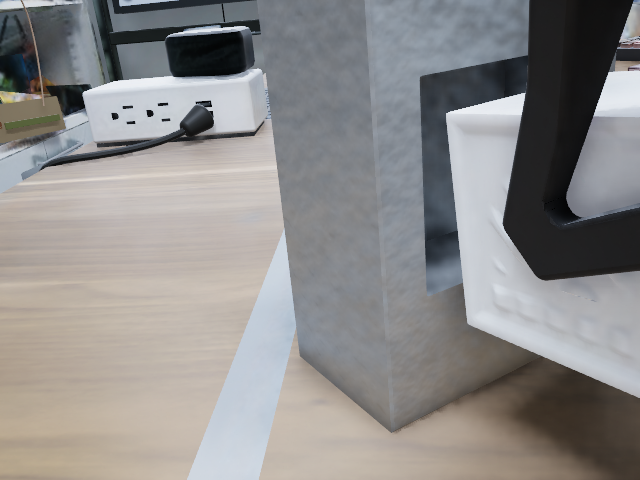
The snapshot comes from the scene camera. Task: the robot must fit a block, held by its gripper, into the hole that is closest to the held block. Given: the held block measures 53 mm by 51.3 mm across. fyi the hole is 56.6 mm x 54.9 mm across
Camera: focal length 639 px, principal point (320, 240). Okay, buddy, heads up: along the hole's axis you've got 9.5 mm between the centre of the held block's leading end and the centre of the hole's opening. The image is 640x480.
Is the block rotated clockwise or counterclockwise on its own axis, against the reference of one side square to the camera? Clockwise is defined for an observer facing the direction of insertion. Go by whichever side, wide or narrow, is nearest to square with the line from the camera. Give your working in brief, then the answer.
Across its leading end, its midline runs from (529, 90) to (542, 289)
Square to the camera, that would run from (557, 90) to (516, 295)
So it's rolled about 21° counterclockwise
Final answer: Counterclockwise
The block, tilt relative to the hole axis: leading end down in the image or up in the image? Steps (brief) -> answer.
Leading end at (536, 194)
20 mm back along its center line: (606, 206)
If it were straight, that would be at (607, 214)
The difference has a component of 7.8 px up in the image
At about 4.56 px/mm, that's 7.8 / 4.56 = 1.7 mm
Its tail end leans asin(1.7 / 20) = 5° that way, so its leading end points down in the image
Final answer: Down
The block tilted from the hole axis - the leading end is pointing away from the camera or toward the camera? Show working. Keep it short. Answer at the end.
If it were straight, the block would be seen about 52° from end-on
It's seen about 49° from end-on
Its tail end leans 52 - 49 = 3° toward the camera, so its leading end points away from the camera
Final answer: Away
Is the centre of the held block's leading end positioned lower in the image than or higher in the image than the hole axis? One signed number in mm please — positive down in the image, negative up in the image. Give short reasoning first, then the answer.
Leading end at (536, 194), hole at (508, 168)
Gap along the axis ≈ 9.5 mm
Pushed straight in, it lands at (507, 187)
Its miss has a component of 18.5 px down in the image
Scale that way ≈ 3.92 px/mm
Offset = 18.5 / 3.92 = 4.7 mm
Final answer: 4.7
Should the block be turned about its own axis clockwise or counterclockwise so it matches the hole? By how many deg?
Clockwise, 1°
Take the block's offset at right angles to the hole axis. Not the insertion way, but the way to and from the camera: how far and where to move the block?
1.8 mm closer to the camera
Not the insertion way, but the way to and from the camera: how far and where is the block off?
1.8 mm too far from the camera
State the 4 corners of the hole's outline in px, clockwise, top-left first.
(419, 76), (587, 43), (575, 237), (426, 297)
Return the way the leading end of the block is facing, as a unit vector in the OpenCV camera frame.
[-0.49, -0.18, 0.85]
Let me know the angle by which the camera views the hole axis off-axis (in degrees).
49°
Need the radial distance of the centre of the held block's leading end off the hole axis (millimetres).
5.1 mm
